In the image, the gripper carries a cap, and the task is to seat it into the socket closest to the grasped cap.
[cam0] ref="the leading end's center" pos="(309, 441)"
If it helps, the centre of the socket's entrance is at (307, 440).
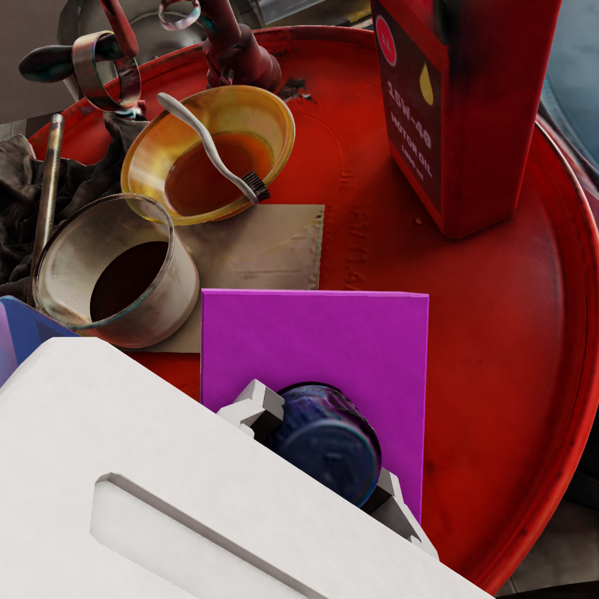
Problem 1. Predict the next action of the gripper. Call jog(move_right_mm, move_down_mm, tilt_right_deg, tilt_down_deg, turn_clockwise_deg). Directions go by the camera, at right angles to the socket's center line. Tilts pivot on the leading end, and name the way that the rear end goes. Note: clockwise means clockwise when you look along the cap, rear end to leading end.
jog(-0.3, 0.4, 0, -1, 0)
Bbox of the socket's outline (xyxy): [248, 381, 364, 498]
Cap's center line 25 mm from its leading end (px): (325, 465)
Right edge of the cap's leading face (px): (363, 437)
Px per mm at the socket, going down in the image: 2.3
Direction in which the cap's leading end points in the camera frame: [-0.21, -0.07, 0.97]
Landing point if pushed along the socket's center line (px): (308, 439)
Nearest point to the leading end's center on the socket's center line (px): (309, 442)
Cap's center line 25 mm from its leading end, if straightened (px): (325, 464)
